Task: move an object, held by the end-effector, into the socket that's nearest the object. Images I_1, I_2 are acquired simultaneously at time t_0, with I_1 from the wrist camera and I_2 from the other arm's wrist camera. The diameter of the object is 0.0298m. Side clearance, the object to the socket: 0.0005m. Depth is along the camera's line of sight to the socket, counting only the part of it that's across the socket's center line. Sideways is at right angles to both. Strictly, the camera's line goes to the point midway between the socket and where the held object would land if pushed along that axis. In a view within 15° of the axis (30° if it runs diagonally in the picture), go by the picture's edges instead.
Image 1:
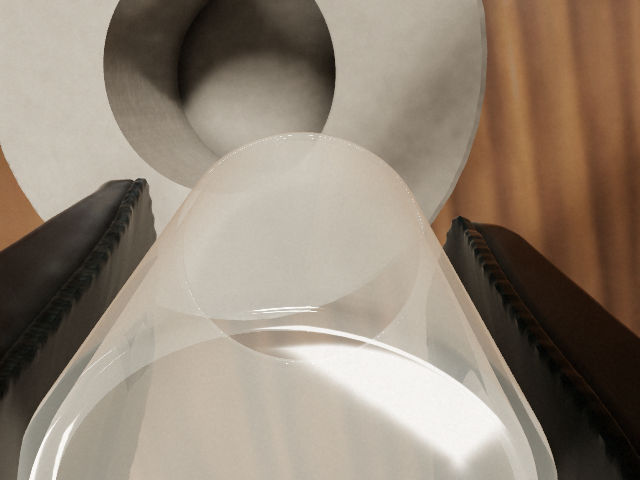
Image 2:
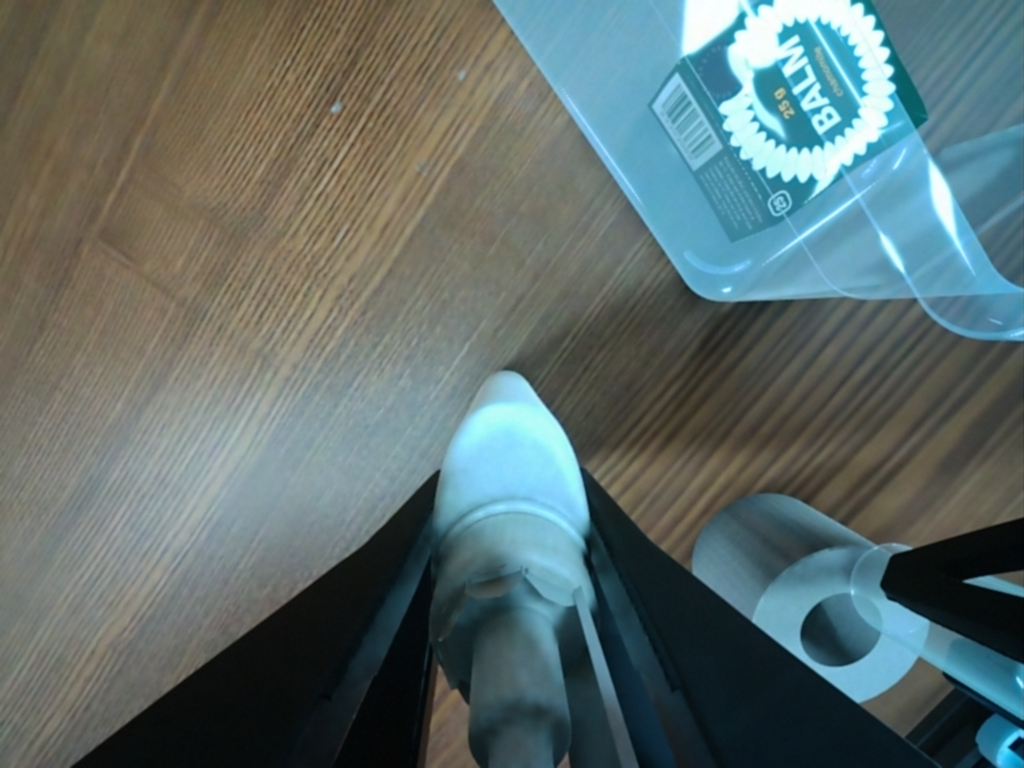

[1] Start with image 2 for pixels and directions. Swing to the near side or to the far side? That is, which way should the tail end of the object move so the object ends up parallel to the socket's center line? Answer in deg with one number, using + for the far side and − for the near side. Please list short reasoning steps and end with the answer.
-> Leading end at (894, 588)
10 mm back along its center line: (927, 604)
If it were straight, that would be at (928, 610)
The difference has a component of 4.0 px to the near side
At about 2.8 px/mm, that's 4.0 / 2.8 = 1.4 mm
Its tail end leans asin(1.4 / 10) = 8° that way, so its leading end points to the far side
So: 8

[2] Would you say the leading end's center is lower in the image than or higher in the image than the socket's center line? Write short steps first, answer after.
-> Leading end at (894, 588), socket at (841, 630)
Gap along the axis ≈ 8.6 mm
Pushed straight in, it lands at (869, 571)
Its miss has a component of 64.0 px toward the top of the picture
Scale that way ≈ 2.78 px/mm
Offset = 64.0 / 2.78 = 23.0 mm
So: Higher

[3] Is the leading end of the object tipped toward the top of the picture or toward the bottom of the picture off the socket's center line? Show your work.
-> Leading end at (894, 588)
10 mm back along its center line: (927, 604)
If it were straight, that would be at (928, 610)
The difference has a component of 4.8 px toward the top of the picture
At about 3.31 px/mm, that's 4.8 / 3.31 = 1.5 mm
Its tail end leans asin(1.5 / 10) = 9° that way, so its leading end points toward the bottom of the picture
So: Down
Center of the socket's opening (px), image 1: (216, 74)
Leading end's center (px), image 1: (301, 256)
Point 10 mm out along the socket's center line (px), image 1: (186, 71)
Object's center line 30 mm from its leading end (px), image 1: (293, 414)
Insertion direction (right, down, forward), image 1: [0.16, -0.23, 0.96]
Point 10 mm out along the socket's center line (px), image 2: (867, 654)
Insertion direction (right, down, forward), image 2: [-0.02, -0.14, 0.99]
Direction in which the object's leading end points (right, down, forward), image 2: [0.01, 0.06, 1.00]
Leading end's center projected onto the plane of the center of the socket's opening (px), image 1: (314, 239)
